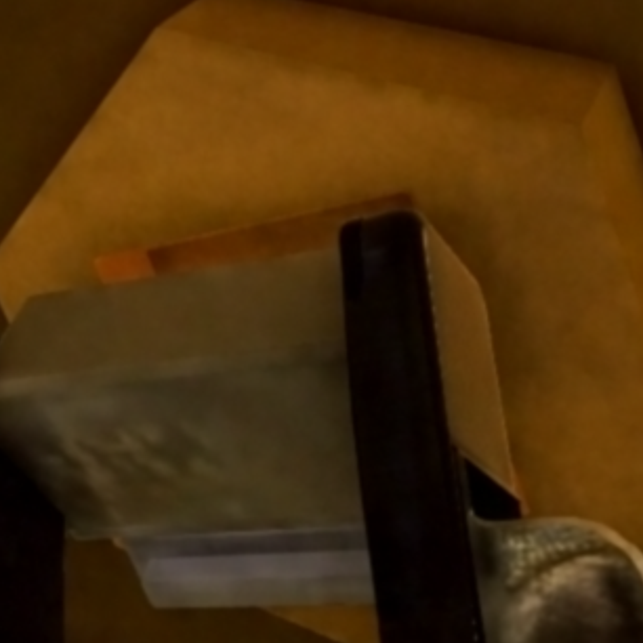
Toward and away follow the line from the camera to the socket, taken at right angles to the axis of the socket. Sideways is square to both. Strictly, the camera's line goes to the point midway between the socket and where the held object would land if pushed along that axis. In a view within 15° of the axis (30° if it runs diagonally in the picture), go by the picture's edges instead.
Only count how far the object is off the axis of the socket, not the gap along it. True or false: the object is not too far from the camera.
True
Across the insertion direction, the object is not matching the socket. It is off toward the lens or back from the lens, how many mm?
Toward the lens, 5.4 mm.
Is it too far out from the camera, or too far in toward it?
Too far in toward the camera, 5.4 mm.
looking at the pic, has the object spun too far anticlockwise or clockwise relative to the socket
clockwise
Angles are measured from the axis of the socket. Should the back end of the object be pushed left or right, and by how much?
Left, 11°
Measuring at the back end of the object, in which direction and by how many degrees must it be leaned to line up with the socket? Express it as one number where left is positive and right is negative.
+11°
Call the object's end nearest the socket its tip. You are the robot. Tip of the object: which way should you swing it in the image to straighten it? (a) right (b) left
a
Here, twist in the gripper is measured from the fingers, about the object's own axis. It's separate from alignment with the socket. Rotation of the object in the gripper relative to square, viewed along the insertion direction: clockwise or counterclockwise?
Clockwise
